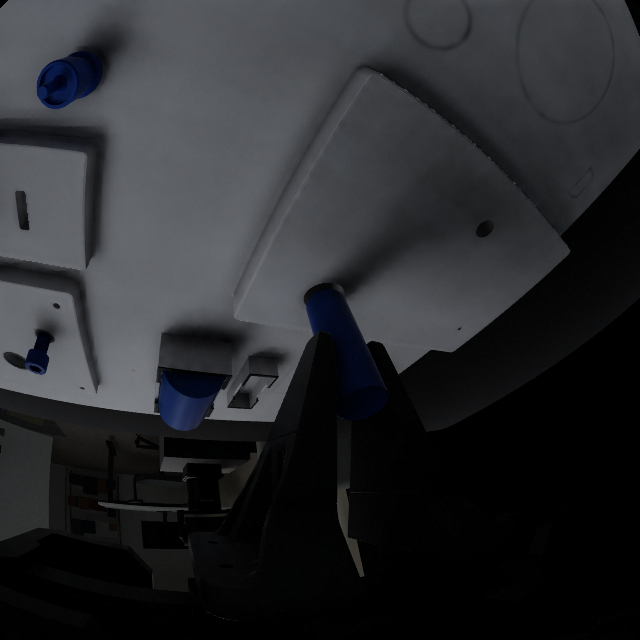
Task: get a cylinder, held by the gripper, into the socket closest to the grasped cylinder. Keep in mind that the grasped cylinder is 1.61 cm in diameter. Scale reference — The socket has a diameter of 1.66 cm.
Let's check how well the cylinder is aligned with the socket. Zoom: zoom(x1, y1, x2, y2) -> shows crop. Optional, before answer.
zoom(180, 220, 430, 470)
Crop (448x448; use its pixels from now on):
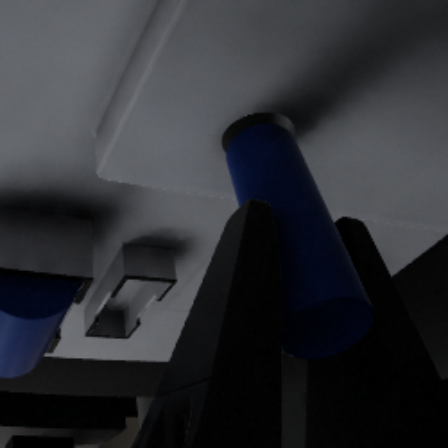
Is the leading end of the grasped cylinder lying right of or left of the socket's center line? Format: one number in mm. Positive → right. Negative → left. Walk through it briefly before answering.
Leading end at [261, 152], socket at [258, 137]
Gap along the axis ≈ 4.8 mm
Pushed straight in, it lands at [257, 136]
Its miss has a component of 0.7 px left
Scale that way ≈ 4.38 px/mm
Offset = 0.7 / 4.38 = 0.2 mm
Answer: -0.2
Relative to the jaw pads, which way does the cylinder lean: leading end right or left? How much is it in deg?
0°
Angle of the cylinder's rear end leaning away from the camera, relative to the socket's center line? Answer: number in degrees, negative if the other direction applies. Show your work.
If it were straight, the cylinder would be seen about 53° from end-on
It's seen about 38° from end-on
Its rear end leans 53 - 38 = 15° towards the camera, so its leading end points away from the camera
Answer: -15
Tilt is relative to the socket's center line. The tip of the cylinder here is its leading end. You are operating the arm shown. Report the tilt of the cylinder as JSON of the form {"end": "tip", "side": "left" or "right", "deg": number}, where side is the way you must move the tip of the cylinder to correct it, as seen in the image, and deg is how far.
{"end": "tip", "side": "right", "deg": 4}
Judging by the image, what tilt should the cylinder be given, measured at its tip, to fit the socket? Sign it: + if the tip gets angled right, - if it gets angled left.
4°
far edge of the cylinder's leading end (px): [268, 179]
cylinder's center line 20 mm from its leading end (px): [283, 211]
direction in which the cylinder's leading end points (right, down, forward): [-0.20, -0.61, 0.77]
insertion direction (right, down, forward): [-0.18, -0.80, 0.57]
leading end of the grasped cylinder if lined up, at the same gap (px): [262, 154]
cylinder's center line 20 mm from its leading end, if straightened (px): [280, 229]
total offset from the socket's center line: 0.6 mm
